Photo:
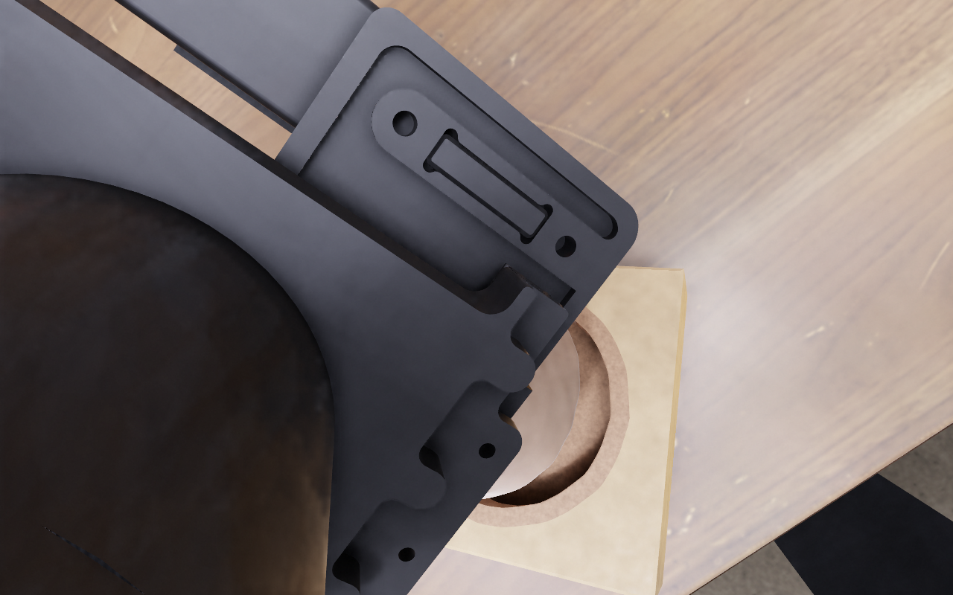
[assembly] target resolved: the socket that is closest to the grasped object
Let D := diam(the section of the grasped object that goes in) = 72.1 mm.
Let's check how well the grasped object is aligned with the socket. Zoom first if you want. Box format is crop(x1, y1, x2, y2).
crop(320, 230, 660, 570)
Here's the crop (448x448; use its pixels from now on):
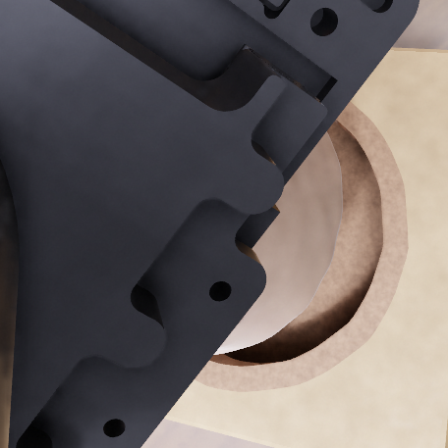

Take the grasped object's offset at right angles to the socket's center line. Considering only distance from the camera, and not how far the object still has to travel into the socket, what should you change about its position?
Move it closer to the camera

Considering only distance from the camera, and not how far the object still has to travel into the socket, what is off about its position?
It is too far from the camera

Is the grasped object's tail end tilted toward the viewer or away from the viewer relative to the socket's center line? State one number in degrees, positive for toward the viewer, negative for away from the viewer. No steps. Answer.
-12

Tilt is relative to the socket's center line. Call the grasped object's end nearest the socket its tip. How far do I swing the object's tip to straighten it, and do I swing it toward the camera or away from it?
12°, away from the camera

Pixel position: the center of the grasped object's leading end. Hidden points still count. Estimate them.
(216, 208)

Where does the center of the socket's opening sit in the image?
(244, 221)

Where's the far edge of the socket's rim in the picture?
(131, 177)

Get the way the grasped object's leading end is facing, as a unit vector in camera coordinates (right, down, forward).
[0.55, 0.29, 0.79]

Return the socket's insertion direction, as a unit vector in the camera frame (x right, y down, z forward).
[0.36, 0.28, 0.89]

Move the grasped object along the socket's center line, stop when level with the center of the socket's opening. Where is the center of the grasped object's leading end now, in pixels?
(232, 214)
